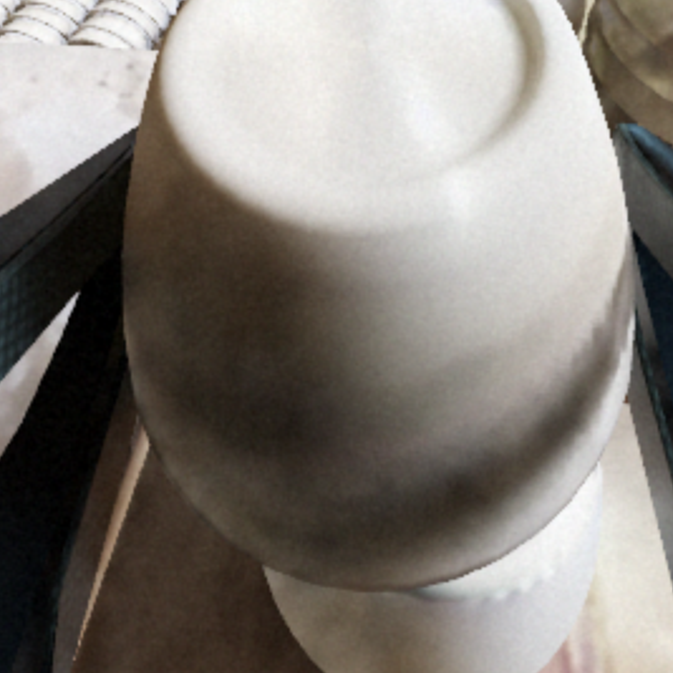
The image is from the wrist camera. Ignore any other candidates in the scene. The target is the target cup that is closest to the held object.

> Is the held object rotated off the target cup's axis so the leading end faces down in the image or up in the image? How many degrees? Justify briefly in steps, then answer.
Leading end at (381, 271)
30 mm back along its center line: (373, 145)
If it were straight, that would be at (379, 170)
The difference has a component of 26.2 px up in the image
At about 8.08 px/mm, that's 26.2 / 8.08 = 3.2 mm
Its top leans asin(3.2 / 30) = 6° that way, so its leading end points down in the image
Final answer: 6 deg down

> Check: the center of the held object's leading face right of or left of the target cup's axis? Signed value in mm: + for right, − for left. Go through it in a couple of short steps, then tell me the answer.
Leading end at (381, 271), target cup at (438, 413)
Gap along the axis ≈ 23.6 mm
Pushed straight on, it lands at (382, 323)
Its miss has a component of 54.8 px left
Scale that way ≈ 6.17 px/mm
Offset = 54.8 / 6.17 = 8.9 mm
Final answer: -8.9

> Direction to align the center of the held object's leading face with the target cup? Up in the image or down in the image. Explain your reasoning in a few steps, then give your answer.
Leading end at (381, 271), target cup at (438, 413)
Gap along the axis ≈ 23.6 mm
Pushed straight on, it lands at (382, 323)
Its miss has a component of 90.0 px up in the image
Scale that way ≈ 6.94 px/mm
Offset = 90.0 / 6.94 = 13.0 mm
Final answer: Down

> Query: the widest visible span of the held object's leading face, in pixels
510

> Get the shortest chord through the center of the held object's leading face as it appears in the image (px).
493

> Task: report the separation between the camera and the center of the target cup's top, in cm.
12.4 cm

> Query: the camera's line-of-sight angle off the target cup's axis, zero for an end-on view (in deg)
11

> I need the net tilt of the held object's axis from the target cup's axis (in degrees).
6
